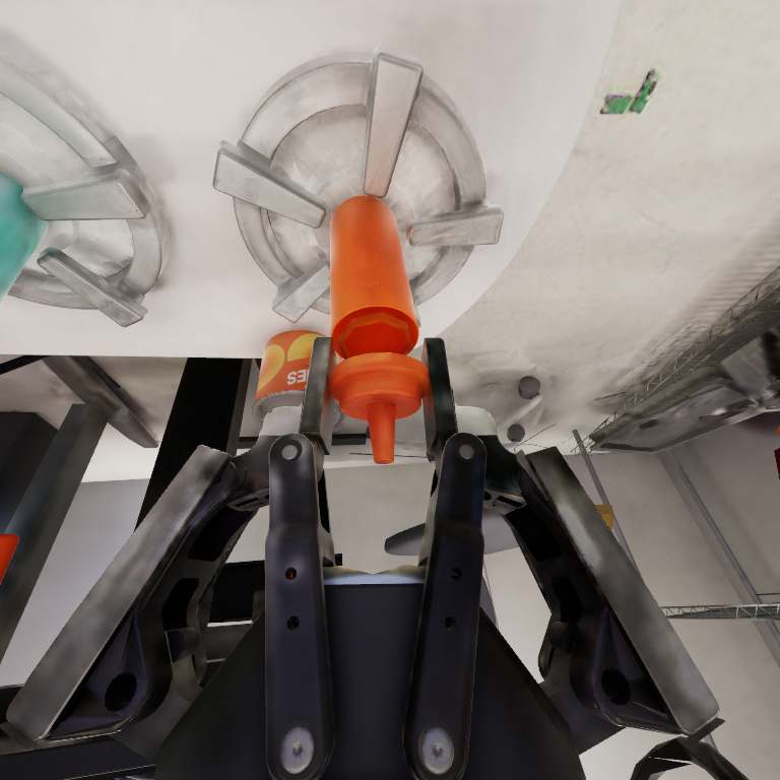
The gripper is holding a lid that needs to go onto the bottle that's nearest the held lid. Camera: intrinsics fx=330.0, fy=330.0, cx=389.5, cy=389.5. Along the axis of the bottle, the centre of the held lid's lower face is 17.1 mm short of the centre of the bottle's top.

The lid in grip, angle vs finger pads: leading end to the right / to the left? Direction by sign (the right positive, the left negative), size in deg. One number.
-1

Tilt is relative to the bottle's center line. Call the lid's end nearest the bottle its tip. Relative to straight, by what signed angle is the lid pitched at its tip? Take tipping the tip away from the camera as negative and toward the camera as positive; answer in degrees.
+11°

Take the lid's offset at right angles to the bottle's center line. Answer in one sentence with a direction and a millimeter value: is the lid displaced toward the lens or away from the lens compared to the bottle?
It is displaced 3.3 mm toward the lens.

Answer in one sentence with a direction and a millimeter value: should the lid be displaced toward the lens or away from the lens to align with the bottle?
It should be displaced 3.3 mm away from the lens.

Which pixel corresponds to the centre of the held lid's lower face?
(379, 376)

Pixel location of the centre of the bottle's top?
(376, 346)

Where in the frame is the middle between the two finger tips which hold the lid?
(380, 352)

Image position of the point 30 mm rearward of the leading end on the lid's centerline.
(380, 461)

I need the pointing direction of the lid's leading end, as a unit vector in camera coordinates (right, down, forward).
[-0.02, -0.92, 0.40]

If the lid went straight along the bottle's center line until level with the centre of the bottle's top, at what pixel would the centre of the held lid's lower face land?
(376, 341)
